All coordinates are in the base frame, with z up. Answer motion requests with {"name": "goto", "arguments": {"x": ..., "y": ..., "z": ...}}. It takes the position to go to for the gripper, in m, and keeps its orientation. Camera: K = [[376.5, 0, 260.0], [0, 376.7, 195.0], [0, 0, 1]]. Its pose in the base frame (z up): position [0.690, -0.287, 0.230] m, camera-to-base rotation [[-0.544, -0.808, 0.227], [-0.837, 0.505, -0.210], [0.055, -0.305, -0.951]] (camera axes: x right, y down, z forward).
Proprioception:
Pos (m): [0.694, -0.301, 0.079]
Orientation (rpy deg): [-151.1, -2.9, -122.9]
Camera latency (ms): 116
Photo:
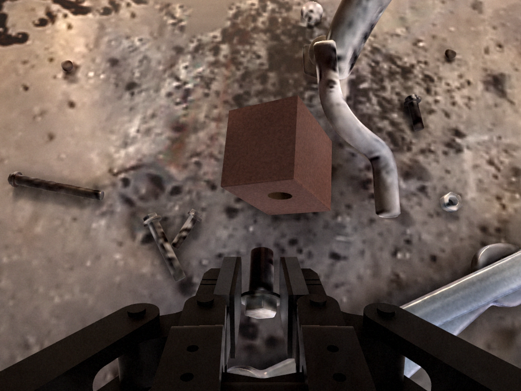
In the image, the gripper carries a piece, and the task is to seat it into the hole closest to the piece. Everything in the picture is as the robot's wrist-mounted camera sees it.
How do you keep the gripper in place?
{"name": "goto", "arguments": {"x": 0.694, "y": -0.301, "z": 0.079}}
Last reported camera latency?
116 ms
